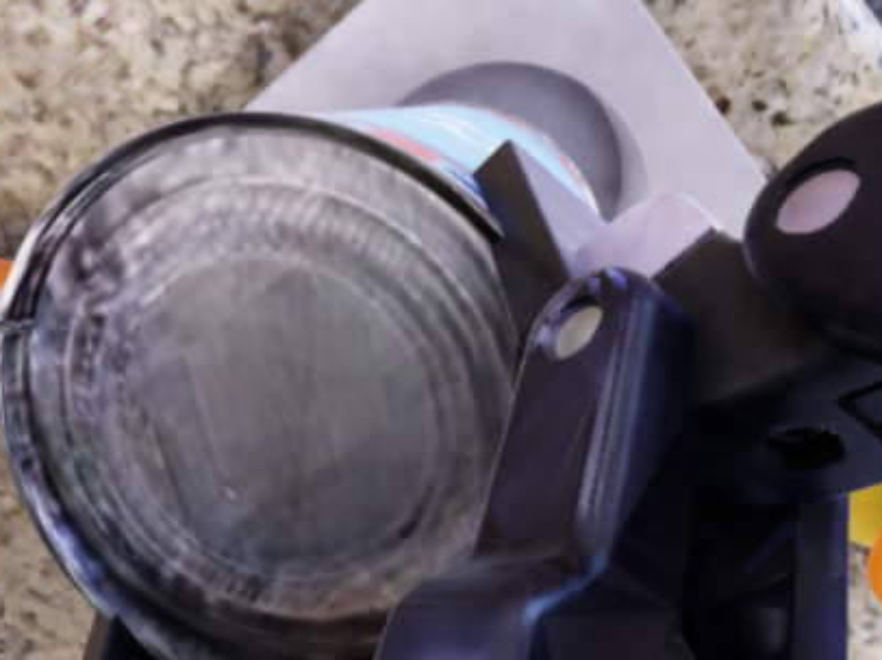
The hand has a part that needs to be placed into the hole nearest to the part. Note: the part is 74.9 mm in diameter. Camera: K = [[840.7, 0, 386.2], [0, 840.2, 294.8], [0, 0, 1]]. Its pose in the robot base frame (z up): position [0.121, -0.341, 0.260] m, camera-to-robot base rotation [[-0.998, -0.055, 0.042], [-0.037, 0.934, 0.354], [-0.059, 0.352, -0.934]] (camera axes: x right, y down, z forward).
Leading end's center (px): x=447, y=259
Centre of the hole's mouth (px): x=497, y=215
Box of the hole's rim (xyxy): [348, 61, 649, 351]
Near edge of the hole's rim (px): x=479, y=63
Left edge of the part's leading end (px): x=304, y=274
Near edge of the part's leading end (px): x=430, y=102
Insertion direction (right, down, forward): [0.06, -0.35, 0.93]
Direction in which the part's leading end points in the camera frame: [0.26, -0.23, 0.94]
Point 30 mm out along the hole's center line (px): x=505, y=251
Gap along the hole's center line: 15.5 mm
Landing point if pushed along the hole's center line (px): x=446, y=241

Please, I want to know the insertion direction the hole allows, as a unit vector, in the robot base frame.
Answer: [0.00, 0.00, -1.00]

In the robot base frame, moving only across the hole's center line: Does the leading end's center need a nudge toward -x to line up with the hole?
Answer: Yes

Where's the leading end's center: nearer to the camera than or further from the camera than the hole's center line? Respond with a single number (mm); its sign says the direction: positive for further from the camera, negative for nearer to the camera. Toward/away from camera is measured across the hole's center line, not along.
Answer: 4.9

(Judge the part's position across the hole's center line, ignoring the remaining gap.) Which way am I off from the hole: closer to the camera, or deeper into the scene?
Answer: Deeper into the scene.

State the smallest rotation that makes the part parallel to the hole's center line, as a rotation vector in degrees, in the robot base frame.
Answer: [-6, -12, 0]

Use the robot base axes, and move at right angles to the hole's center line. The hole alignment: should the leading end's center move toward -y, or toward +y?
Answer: -y

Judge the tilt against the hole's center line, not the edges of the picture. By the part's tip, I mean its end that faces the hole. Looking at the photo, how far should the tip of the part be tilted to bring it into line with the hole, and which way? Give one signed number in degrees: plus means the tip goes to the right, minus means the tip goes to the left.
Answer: -11°

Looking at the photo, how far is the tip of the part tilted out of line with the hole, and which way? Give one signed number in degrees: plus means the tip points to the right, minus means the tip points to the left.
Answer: 11°

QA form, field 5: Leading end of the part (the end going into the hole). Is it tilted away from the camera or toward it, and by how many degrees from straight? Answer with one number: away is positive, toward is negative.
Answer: 9°

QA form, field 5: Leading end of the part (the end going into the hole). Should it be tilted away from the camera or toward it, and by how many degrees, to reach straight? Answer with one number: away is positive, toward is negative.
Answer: -9°
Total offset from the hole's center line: 14.5 mm
